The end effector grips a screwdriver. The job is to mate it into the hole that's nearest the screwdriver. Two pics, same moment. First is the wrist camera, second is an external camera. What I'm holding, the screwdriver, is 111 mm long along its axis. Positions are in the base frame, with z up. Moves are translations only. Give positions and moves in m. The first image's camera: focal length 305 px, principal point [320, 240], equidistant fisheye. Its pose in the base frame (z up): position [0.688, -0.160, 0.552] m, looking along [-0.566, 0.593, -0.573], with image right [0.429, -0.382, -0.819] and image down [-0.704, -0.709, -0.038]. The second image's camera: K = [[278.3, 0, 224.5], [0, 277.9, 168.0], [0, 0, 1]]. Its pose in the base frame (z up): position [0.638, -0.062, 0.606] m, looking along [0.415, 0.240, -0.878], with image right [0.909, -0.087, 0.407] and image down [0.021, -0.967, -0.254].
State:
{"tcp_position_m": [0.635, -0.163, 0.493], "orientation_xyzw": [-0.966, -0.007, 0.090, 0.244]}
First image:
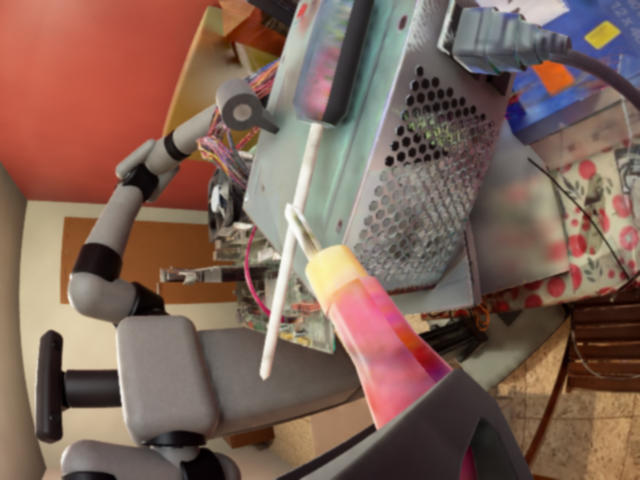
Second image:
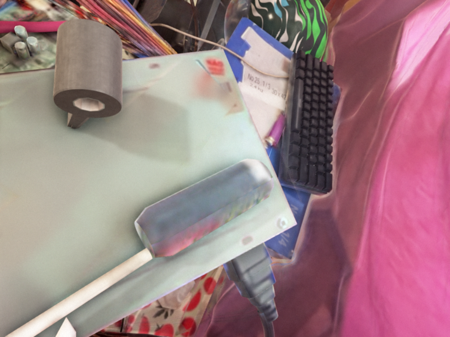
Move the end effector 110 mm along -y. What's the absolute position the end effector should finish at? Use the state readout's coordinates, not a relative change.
[0.635, -0.273, 0.493]
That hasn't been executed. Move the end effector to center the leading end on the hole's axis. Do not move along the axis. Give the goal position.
[0.640, -0.163, 0.498]
